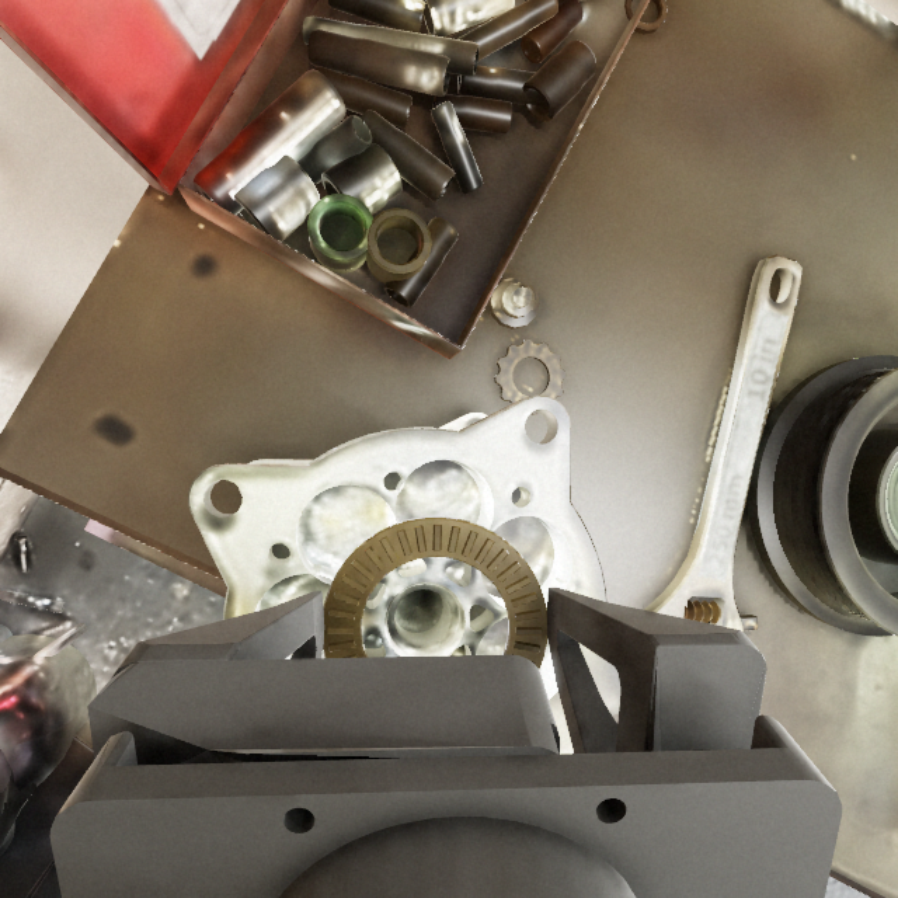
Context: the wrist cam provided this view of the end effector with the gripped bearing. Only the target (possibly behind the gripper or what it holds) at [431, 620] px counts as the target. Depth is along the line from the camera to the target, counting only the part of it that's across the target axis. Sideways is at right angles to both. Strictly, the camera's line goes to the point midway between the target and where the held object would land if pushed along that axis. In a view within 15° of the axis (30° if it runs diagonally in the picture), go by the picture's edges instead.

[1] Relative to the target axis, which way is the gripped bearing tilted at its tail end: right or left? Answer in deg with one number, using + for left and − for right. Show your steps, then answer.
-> Leading end at (435, 627)
10 mm back along its center line: (435, 640)
If it were straight, that would be at (440, 637)
The difference has a component of 5.5 px left
At about 3.64 px/mm, that's 5.5 / 3.64 = 1.5 mm
Its tail end leans asin(1.5 / 10) = 9° that way, so its leading end points right
=> 9
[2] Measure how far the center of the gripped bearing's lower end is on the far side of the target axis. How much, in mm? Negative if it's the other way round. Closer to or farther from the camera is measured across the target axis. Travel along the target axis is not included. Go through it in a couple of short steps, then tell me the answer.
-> Leading end at (435, 627), target at (431, 620)
Gap along the axis ≈ 9.6 mm
Pushed straight on, it lands at (430, 619)
Its miss has a component of 1.8 px closer to the camera
Scale that way ≈ 3.18 px/mm
Offset = 1.8 / 3.18 = 0.6 mm
=> -0.6
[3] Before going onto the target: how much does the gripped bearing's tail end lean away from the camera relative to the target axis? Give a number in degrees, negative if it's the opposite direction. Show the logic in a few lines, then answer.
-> Leading end at (435, 627)
10 mm back along its center line: (435, 640)
If it were straight, that would be at (440, 637)
The difference has a component of 0.2 px farther from the camera
At about 3.51 px/mm, that's 0.2 / 3.51 = 0.1 mm
Its tail end leans asin(0.1 / 10) = 1° that way, so its leading end points closer to the camera
=> 1
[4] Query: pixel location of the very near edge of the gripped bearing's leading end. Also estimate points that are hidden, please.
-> (381, 529)
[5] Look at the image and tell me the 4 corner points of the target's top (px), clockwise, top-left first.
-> (178, 474), (576, 385), (655, 749), (274, 873)
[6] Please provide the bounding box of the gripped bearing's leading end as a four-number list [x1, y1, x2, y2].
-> [321, 516, 547, 735]
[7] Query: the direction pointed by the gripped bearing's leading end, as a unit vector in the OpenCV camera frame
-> [-0.04, -0.08, 1.00]
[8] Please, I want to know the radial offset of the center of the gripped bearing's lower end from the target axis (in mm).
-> 0.6
